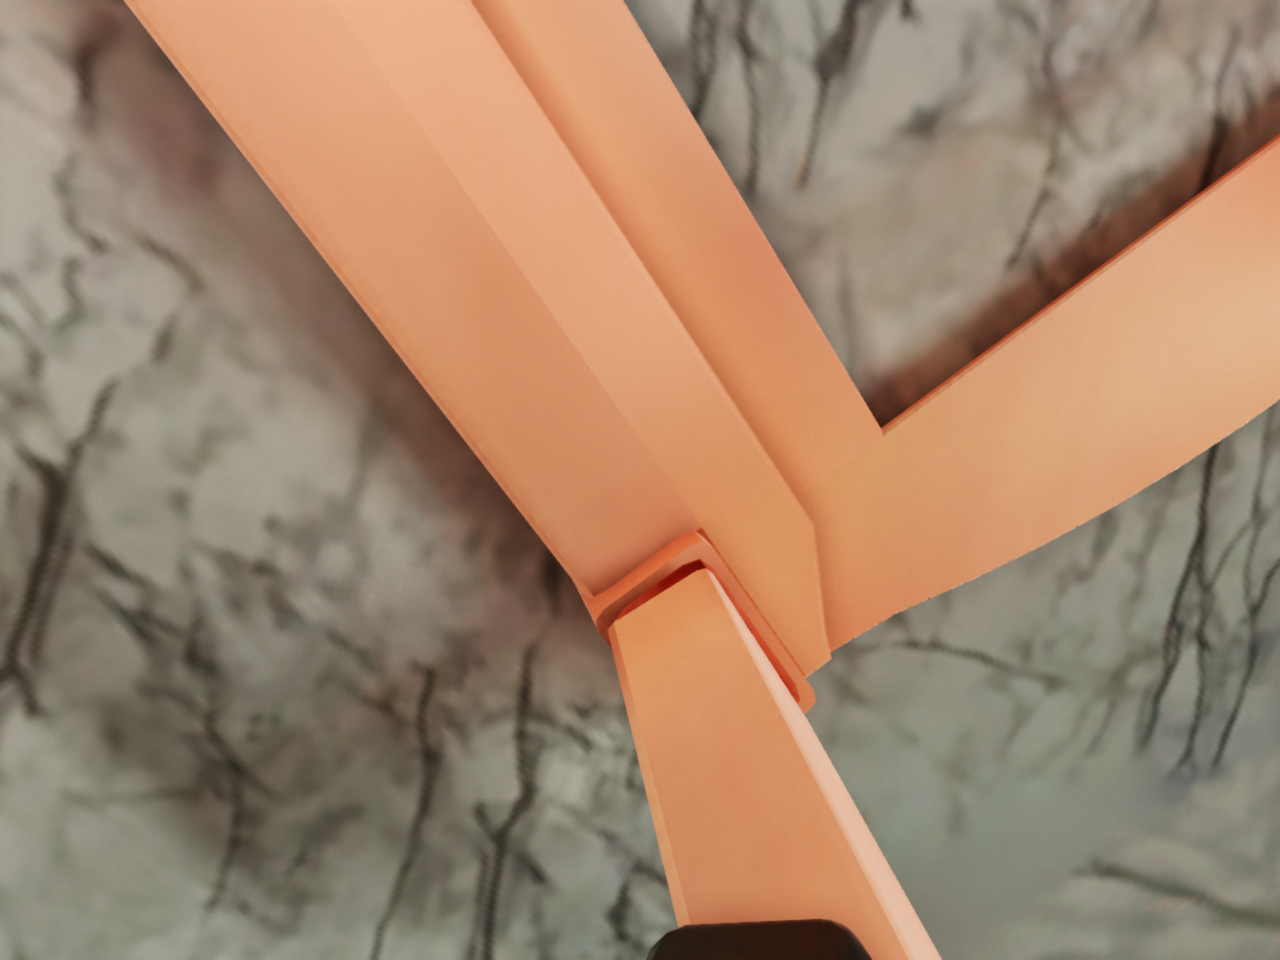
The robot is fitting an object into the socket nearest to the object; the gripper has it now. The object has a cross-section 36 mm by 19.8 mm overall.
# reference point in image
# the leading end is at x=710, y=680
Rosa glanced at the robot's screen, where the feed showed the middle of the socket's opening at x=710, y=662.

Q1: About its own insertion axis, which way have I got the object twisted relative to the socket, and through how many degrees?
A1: Clockwise, through 2 degrees.

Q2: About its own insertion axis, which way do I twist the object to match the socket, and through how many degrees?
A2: Counterclockwise, through 2 degrees.

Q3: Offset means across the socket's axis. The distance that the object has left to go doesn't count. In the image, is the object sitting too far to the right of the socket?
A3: No

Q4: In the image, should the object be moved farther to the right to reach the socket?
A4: Yes

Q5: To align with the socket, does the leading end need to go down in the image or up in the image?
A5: Down

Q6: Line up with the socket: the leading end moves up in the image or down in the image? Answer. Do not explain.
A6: Down

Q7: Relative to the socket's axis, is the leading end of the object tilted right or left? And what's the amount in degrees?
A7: Right, 7°

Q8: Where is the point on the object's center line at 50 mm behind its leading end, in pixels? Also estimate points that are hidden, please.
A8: x=784, y=857

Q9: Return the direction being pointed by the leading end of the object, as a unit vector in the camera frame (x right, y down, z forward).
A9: [-0.12, -0.27, 0.96]

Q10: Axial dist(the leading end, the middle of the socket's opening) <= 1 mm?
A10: No

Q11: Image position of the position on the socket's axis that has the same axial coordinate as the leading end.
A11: x=725, y=684

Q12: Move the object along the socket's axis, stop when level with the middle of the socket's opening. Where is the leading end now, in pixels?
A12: x=695, y=657
